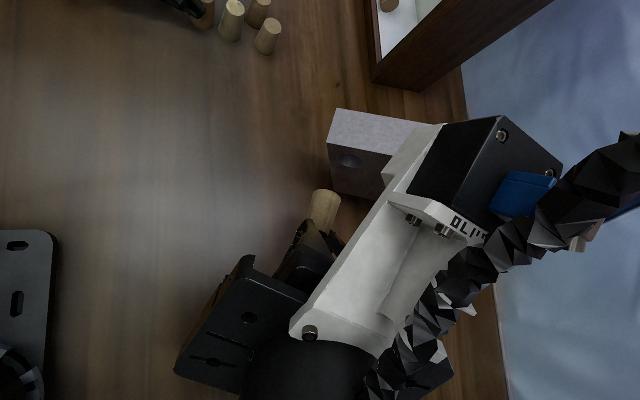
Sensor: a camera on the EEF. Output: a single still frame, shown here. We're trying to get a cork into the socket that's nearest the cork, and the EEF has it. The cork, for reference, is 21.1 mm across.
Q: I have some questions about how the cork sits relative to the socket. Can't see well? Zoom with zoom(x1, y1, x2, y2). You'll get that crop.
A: zoom(270, 100, 400, 230)
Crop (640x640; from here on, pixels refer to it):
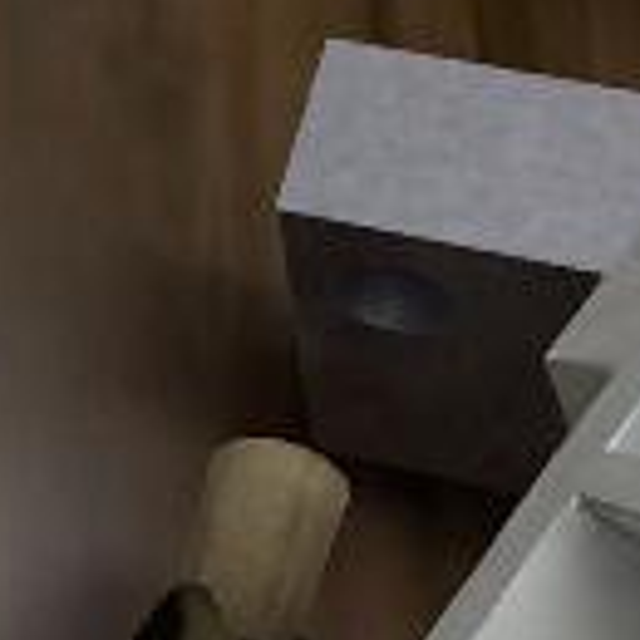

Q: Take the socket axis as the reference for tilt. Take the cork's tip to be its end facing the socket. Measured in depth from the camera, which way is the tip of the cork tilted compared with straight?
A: Away from the camera

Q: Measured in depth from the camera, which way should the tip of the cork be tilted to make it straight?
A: Toward the camera

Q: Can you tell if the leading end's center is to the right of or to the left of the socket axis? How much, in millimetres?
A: 9 mm left
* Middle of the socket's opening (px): (391, 299)
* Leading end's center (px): (279, 477)
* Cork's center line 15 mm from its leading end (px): (255, 564)
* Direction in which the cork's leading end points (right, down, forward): [0.25, -0.84, 0.48]
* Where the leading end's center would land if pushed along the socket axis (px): (337, 278)
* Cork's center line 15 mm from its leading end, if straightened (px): (252, 571)
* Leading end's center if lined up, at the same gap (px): (336, 497)
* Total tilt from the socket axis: 11.6°
